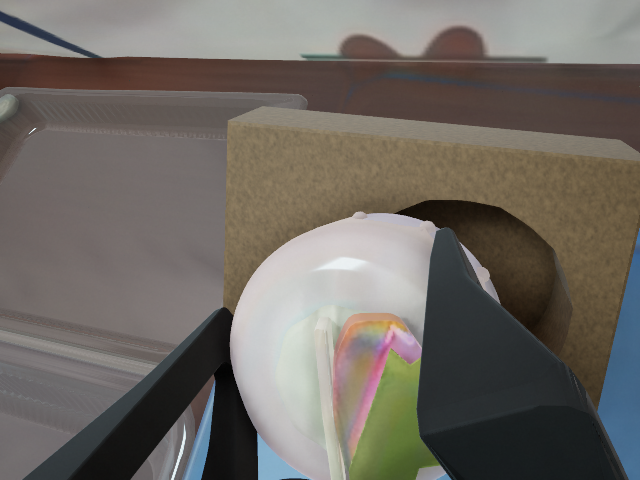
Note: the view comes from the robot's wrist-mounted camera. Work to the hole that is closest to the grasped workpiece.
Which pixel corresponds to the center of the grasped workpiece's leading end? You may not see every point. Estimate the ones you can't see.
(384, 329)
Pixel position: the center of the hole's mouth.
(449, 311)
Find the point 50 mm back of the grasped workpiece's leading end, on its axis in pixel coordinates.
(328, 395)
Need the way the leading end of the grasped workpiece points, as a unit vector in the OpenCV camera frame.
[0.32, -0.16, 0.93]
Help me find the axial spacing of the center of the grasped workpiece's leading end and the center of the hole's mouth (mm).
14.0 mm
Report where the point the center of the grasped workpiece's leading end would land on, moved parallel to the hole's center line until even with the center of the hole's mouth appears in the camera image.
(388, 309)
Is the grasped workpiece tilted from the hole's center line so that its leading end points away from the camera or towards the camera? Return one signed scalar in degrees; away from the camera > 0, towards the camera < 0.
7
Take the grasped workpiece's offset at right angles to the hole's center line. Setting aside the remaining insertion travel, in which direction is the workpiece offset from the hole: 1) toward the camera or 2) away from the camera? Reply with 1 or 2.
2
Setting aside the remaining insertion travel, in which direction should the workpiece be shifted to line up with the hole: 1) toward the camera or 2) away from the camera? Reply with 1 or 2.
1
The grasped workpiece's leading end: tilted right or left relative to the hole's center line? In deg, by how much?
right, 9°
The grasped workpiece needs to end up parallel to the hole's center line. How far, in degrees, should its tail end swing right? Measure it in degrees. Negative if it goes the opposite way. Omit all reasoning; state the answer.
9
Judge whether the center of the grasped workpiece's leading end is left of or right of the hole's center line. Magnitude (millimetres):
left, 18.2 mm
